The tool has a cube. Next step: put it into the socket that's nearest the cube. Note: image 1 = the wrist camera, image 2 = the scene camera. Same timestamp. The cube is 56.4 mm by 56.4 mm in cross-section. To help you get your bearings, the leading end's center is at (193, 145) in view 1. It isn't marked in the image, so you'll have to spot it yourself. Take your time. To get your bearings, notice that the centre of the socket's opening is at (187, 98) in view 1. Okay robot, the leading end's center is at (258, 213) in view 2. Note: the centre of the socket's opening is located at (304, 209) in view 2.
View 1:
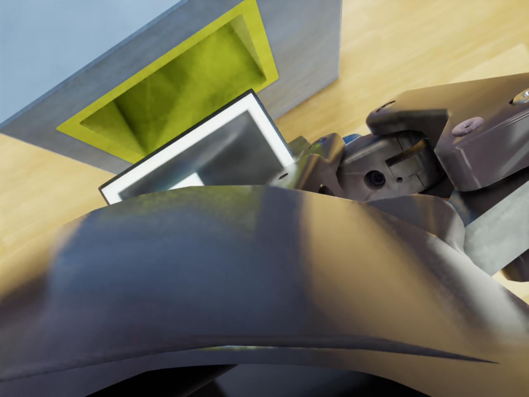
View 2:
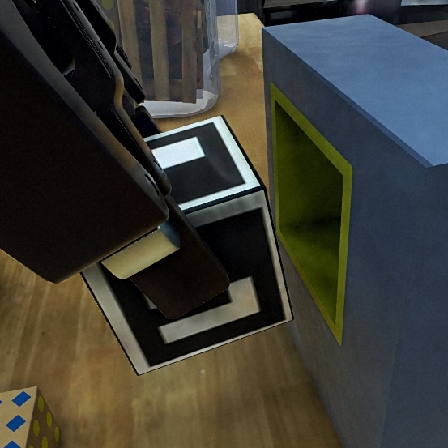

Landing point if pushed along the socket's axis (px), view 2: (296, 205)
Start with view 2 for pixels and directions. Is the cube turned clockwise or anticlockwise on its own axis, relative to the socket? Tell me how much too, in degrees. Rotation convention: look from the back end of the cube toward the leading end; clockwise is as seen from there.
Anticlockwise, 1.1°
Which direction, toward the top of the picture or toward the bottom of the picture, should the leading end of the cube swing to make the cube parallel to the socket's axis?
Down
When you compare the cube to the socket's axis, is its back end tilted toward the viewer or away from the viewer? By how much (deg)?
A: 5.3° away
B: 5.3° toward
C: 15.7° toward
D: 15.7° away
A
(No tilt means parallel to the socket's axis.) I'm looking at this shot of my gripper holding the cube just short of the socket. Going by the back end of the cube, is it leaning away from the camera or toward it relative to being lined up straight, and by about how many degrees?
Away from the camera, 5.3°
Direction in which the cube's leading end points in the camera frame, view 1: [-0.53, -0.85, 0.02]
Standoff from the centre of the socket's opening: 14.7 mm
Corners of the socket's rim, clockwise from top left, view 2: (274, 99), (343, 175), (335, 326), (279, 230)
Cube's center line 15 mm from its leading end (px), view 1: (215, 181)
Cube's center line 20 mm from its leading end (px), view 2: (204, 231)
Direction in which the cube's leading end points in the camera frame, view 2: [0.94, -0.31, 0.14]
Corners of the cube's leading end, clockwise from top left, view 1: (95, 187), (251, 86), (265, 114), (151, 188)
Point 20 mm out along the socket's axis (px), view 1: (216, 144)
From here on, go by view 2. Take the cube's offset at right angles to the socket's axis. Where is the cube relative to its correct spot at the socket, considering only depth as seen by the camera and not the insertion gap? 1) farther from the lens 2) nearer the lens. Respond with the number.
1
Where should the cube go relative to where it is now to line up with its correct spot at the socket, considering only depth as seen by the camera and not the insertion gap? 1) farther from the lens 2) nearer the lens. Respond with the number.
2
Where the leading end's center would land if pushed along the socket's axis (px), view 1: (172, 112)
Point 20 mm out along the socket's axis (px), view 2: (249, 221)
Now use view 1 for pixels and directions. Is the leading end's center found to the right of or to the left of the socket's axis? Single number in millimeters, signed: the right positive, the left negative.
-7.1
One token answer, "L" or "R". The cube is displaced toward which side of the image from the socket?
L
